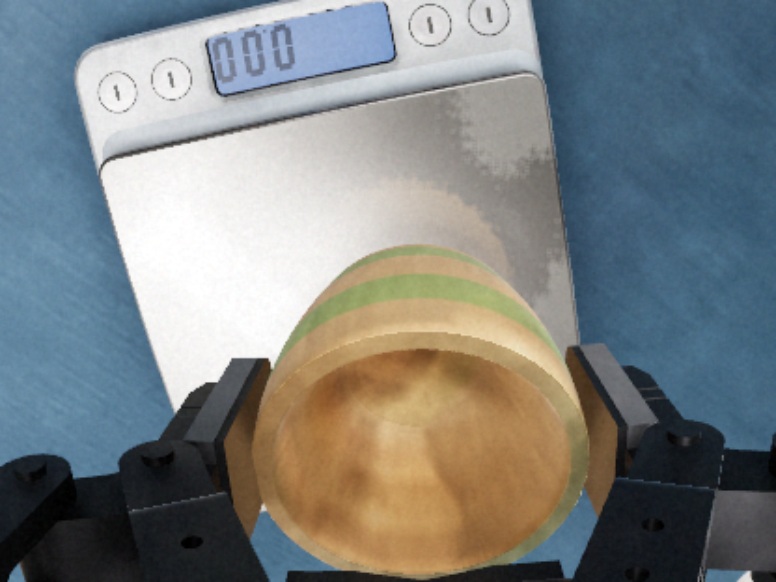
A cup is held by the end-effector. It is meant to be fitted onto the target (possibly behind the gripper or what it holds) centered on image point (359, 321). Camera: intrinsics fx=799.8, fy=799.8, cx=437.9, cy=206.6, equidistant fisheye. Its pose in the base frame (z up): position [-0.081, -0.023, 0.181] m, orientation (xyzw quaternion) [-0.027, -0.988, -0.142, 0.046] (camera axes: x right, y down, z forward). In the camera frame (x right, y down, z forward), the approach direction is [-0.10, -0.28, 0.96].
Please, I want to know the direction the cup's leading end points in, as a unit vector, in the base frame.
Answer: [-0.06, -0.09, -0.99]
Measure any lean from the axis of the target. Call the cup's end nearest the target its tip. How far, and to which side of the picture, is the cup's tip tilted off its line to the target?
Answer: 4° to the right
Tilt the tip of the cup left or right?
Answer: Left
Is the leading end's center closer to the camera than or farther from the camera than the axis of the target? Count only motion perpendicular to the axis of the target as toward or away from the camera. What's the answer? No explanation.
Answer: farther
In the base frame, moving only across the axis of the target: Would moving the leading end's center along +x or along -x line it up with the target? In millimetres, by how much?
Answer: +x, 12.6 mm
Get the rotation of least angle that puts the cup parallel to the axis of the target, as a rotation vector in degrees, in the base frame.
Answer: [5, -4, 0]
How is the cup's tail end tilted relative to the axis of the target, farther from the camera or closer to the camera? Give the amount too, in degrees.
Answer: farther, 5°
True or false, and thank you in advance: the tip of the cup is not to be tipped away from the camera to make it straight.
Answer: False
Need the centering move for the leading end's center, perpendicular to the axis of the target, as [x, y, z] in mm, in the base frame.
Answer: [12.6, -2.6, 0.0]
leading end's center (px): [418, 340]
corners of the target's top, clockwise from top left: [92, 160], [544, 67], [593, 449], [213, 521]
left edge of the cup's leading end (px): [311, 346]
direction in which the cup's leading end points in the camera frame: [-0.04, -0.37, 0.93]
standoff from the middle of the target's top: 6.3 mm
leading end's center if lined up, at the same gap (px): [359, 333]
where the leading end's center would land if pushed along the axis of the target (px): [415, 328]
